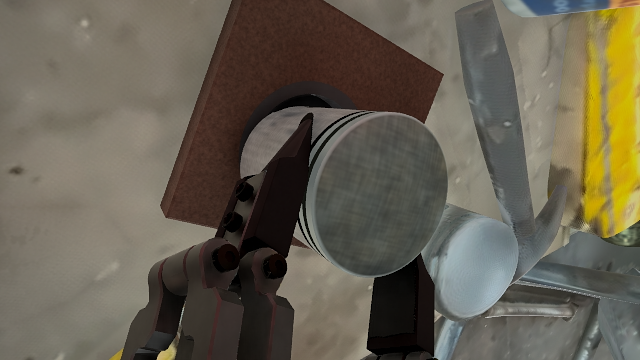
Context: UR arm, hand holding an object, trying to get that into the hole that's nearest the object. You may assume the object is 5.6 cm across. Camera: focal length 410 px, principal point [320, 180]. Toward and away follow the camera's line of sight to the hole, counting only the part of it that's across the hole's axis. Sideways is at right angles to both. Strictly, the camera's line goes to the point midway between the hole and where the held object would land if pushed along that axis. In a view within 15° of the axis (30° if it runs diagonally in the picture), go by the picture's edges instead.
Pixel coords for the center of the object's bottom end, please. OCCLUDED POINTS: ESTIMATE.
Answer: [297, 166]
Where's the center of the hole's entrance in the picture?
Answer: [308, 154]
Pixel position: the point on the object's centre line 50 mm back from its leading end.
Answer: [355, 186]
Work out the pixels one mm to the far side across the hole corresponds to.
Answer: 1.8
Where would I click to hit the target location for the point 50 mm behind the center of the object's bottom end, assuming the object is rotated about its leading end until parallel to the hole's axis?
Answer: [353, 194]
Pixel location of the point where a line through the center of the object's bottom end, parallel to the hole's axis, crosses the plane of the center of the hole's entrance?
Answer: [291, 162]
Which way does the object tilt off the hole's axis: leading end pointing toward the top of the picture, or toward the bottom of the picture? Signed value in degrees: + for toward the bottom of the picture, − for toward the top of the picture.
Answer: 3
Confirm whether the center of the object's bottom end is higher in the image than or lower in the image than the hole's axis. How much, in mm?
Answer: lower, 7.4 mm
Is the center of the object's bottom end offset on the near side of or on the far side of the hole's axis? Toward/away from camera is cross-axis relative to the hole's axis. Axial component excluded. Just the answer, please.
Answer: near side
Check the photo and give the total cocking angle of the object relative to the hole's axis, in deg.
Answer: 3°
